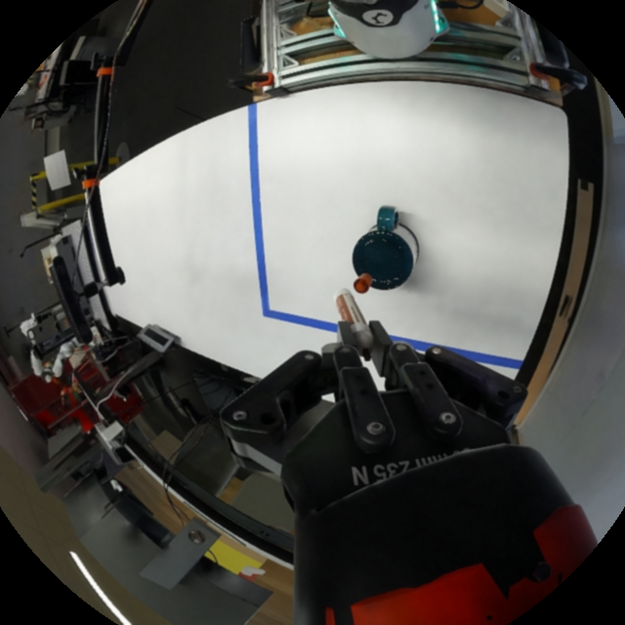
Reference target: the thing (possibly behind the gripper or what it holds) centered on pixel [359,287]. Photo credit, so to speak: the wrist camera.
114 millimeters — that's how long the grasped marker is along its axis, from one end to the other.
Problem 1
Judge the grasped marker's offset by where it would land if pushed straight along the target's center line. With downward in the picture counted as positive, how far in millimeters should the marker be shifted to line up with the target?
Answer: +2.4 mm
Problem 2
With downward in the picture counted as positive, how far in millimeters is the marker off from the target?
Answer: -2.4 mm
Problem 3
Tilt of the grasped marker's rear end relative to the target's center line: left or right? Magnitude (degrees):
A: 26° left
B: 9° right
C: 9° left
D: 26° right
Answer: D
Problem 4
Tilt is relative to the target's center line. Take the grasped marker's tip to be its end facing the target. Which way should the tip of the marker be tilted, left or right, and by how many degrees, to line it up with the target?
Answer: Right, 26 degrees
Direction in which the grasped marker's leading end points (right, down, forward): [-0.02, -0.37, 0.93]
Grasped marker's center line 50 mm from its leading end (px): [351, 316]
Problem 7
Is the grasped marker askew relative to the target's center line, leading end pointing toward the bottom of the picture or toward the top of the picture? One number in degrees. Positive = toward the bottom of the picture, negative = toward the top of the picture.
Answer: 7
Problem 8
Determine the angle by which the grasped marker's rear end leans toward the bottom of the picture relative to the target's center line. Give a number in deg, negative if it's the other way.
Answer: -7
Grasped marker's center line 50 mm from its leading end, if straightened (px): [322, 320]
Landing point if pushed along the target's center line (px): [353, 284]
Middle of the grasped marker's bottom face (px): [342, 296]
